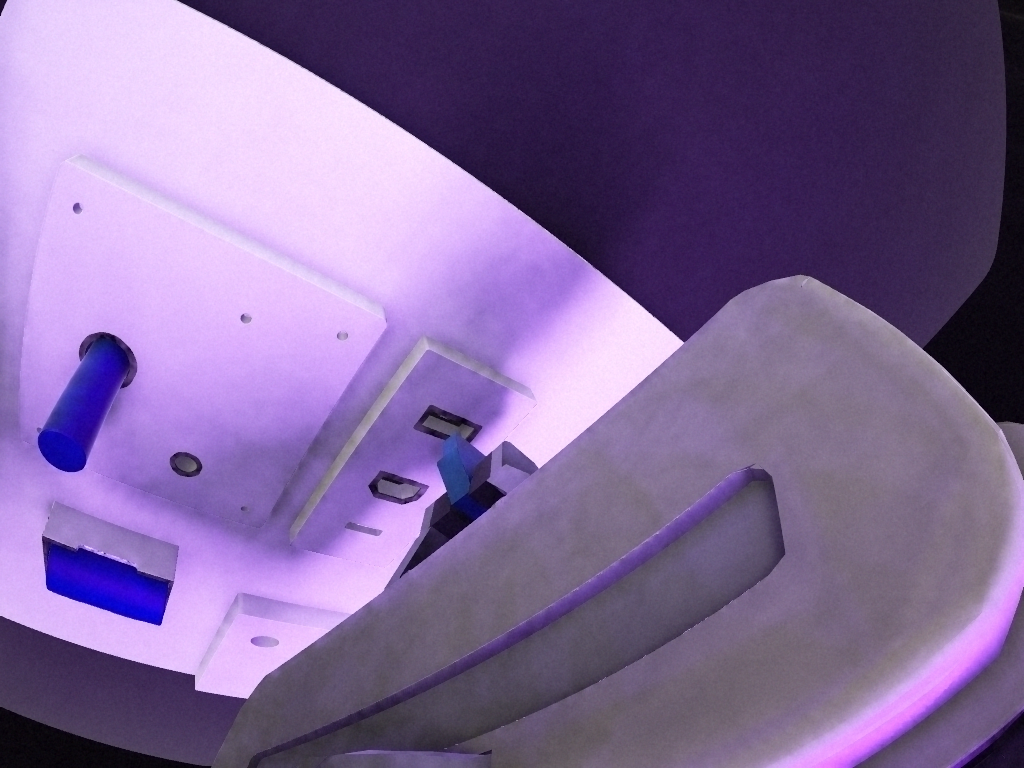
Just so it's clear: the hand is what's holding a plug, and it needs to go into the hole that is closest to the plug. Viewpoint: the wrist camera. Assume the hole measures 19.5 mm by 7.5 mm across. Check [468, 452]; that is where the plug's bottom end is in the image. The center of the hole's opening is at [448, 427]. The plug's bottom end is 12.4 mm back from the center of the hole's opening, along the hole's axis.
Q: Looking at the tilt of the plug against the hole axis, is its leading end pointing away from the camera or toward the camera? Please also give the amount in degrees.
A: Away, 11°

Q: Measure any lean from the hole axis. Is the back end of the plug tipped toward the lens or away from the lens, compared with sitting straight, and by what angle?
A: Toward the lens, 11°

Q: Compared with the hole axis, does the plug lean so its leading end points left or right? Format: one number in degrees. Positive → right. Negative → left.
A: 8

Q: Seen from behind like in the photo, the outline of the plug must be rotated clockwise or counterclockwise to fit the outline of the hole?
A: counterclockwise

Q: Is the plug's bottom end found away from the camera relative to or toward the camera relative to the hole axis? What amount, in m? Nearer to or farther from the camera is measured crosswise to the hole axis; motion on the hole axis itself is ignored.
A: Away, 0.0024 m

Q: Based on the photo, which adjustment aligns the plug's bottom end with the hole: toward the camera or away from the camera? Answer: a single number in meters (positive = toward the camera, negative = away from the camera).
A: 0.0024

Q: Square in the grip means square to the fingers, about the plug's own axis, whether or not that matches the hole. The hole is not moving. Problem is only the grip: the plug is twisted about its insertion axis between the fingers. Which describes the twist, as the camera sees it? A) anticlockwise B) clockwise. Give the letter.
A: B
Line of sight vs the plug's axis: 37°
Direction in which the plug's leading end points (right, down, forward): [-0.13, -0.48, 0.87]
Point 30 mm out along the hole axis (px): [467, 489]
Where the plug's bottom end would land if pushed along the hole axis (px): [460, 428]
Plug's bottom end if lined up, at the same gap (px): [456, 451]
